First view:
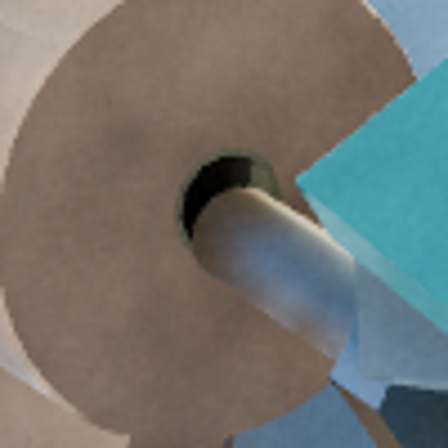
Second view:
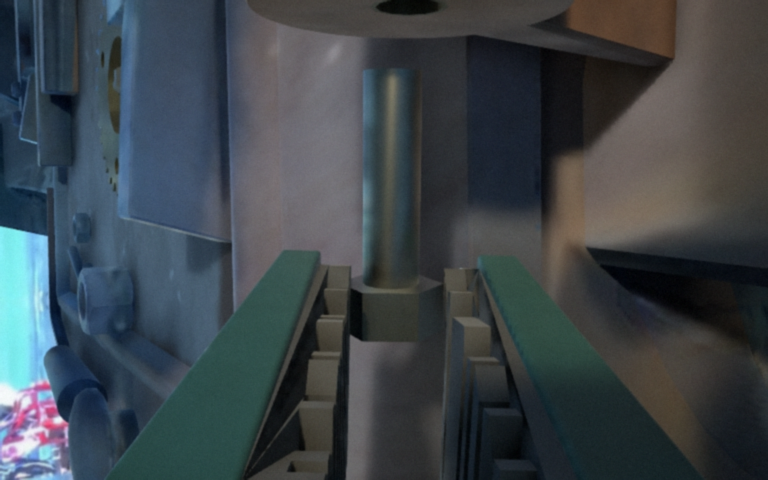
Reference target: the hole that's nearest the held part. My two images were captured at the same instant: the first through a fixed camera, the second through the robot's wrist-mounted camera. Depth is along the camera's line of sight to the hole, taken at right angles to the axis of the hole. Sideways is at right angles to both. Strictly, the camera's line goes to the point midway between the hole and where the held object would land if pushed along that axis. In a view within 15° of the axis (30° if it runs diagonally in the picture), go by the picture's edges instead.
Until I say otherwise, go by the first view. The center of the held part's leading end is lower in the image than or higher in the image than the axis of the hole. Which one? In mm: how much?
lower, 1.3 mm

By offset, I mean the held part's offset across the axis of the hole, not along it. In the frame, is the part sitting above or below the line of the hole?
Below

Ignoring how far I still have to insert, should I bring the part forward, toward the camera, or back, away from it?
I should bring it back.

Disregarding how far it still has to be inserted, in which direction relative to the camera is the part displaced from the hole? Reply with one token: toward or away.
toward

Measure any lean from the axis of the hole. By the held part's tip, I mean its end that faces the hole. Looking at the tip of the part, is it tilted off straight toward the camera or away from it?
Away

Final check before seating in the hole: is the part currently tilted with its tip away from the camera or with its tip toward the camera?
It is tilted with its tip 2° away from the camera.
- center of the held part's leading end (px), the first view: [236, 233]
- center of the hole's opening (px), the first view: [228, 205]
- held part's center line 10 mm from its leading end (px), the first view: [315, 284]
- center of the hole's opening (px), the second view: [409, 7]
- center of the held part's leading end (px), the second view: [392, 70]
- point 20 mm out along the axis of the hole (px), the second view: [408, 212]
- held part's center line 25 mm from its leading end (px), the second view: [390, 310]
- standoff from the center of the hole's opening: 5.8 mm
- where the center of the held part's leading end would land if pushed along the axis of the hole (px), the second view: [392, 12]
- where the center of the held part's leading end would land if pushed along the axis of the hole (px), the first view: [188, 210]
